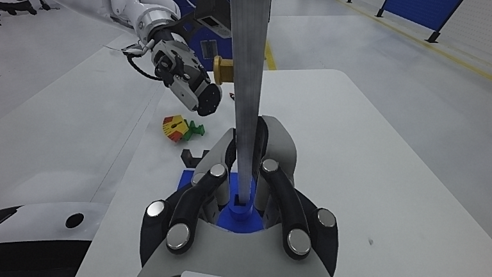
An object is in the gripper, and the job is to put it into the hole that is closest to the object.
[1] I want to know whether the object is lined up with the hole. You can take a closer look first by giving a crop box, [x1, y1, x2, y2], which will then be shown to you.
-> [200, 150, 300, 250]
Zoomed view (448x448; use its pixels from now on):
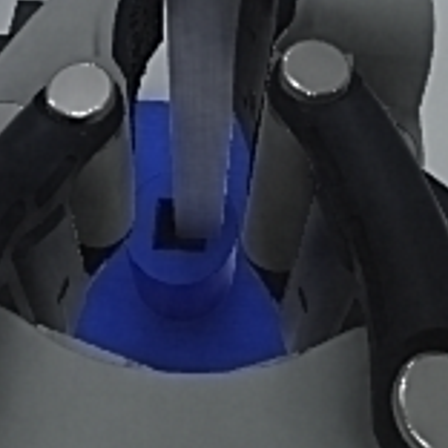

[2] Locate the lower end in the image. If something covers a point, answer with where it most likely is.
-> x=198, y=215

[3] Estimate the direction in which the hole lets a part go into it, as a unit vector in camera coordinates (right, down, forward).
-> [0.00, 0.65, 0.76]

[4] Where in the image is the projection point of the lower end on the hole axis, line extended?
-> x=180, y=223

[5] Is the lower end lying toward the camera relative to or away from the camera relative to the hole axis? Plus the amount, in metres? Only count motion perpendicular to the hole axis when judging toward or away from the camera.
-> 0.002 m away

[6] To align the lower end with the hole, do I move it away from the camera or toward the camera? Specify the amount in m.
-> 0.002 m toward

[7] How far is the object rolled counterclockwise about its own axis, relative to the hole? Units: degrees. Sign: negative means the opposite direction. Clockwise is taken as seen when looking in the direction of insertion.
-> +1

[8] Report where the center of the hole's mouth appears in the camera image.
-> x=180, y=224

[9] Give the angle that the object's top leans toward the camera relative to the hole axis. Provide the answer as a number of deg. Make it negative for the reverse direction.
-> +2

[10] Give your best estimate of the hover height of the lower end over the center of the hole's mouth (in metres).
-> 0.001

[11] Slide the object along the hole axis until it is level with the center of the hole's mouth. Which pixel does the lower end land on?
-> x=198, y=216
